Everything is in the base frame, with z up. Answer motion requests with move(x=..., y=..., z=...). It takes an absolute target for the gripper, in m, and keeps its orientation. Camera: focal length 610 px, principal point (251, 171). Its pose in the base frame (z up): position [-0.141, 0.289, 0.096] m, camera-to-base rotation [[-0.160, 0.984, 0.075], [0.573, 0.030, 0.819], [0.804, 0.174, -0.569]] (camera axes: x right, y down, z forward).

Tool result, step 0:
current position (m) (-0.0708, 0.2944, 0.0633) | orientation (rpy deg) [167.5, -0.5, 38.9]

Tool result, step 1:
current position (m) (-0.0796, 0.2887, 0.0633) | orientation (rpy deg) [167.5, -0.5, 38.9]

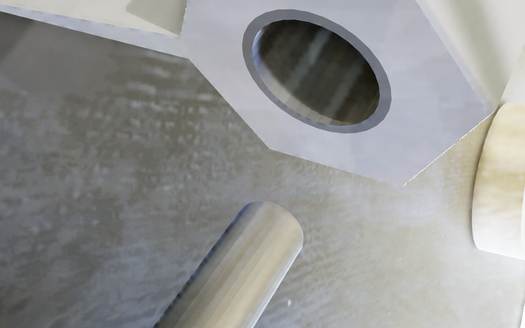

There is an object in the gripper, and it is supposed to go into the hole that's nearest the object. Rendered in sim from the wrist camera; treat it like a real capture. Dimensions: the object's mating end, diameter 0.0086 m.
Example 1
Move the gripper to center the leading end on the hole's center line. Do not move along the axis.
move(x=-0.0922, y=0.2730, z=0.0726)
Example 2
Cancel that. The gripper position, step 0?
(-0.0708, 0.2944, 0.0633)
